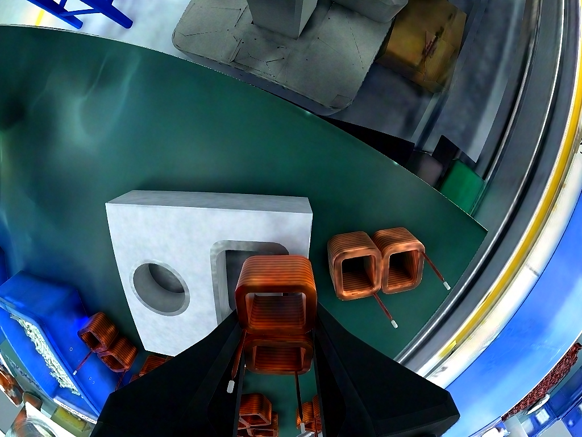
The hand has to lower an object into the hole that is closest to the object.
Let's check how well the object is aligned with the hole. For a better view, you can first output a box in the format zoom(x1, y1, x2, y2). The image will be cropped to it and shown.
zoom(140, 167, 410, 437)
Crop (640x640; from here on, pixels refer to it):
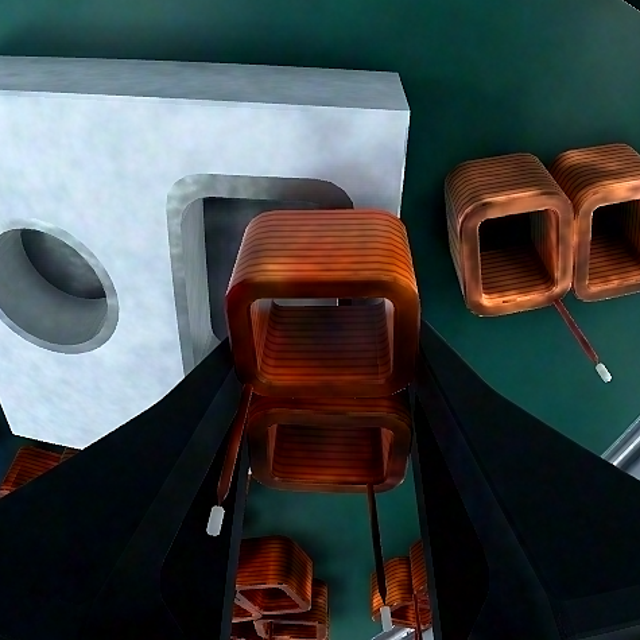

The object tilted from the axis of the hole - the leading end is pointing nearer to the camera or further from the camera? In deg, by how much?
0°

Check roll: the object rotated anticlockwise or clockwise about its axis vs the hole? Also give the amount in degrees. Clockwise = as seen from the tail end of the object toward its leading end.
3° anticlockwise

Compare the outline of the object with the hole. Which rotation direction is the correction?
Clockwise

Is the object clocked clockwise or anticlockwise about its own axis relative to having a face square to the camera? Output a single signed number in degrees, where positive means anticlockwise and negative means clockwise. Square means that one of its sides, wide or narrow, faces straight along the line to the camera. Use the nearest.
3

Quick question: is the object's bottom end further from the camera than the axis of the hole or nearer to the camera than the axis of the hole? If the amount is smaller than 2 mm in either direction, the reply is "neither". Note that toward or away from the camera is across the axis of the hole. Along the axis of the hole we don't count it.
Nearer

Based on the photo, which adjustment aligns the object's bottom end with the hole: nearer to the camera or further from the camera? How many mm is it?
4.0 mm further
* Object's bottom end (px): x=329, y=325
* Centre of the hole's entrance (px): x=262, y=315
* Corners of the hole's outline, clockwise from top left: x=178, y=193, x=345, y=203, x=332, y=408, x=198, y=398
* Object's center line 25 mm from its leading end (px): x=326, y=416
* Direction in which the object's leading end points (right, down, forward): [-0.02, -0.33, 0.94]
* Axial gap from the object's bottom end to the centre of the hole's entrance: 5.6 mm
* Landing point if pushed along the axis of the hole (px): x=330, y=309
